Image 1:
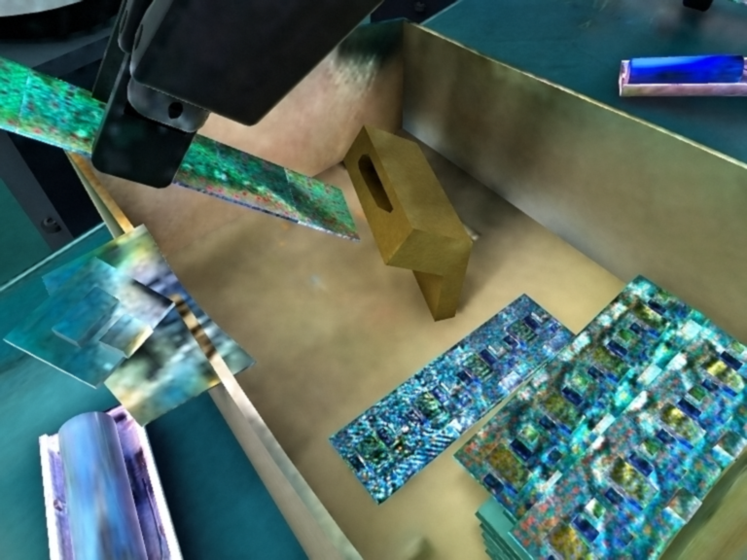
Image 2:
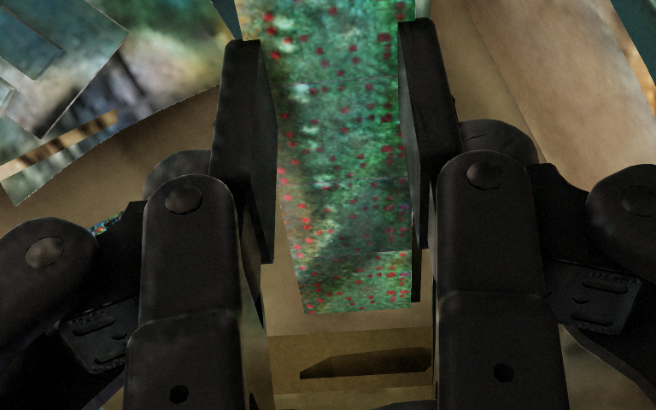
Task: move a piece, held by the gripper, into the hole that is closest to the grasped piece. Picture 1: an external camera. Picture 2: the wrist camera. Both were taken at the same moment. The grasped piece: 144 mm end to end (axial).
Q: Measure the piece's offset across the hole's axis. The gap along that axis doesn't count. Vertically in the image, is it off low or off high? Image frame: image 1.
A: Low
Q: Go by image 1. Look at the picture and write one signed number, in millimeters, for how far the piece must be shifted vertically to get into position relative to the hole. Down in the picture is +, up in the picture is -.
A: -14.4 mm
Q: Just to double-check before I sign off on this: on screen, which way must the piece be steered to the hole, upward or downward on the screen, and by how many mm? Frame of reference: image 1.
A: Upward, 14.4 mm
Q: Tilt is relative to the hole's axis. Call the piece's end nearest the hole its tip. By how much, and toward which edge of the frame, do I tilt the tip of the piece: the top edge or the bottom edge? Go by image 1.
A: 5° toward the top edge
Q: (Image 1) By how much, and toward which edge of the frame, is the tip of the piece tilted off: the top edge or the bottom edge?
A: 5° toward the bottom edge
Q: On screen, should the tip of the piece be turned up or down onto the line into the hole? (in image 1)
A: up
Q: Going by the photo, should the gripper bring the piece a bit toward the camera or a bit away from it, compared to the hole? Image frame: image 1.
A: A bit toward the camera, 9.5 mm.
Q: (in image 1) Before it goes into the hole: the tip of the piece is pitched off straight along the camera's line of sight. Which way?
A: Away from the lens
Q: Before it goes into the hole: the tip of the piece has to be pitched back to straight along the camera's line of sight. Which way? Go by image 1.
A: Toward the lens
